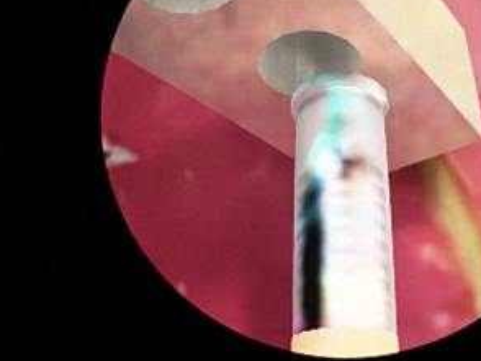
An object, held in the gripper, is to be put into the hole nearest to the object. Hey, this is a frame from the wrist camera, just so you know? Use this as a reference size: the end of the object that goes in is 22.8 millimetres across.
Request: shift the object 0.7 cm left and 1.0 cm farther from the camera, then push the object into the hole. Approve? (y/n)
No. That move goes the wrong way. Shift the object 0.7 cm left and 1.0 cm closer to the camera. Then push it straight in.
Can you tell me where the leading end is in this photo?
(339, 99)
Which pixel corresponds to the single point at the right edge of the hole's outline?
(363, 66)
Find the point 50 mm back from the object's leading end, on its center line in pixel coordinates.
(343, 300)
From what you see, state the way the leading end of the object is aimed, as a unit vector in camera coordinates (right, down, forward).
[-0.01, -0.94, 0.33]
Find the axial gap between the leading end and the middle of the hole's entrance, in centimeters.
0.2 cm
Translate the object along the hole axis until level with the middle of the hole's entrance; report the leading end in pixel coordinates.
(339, 92)
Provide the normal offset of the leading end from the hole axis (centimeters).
1.2 cm
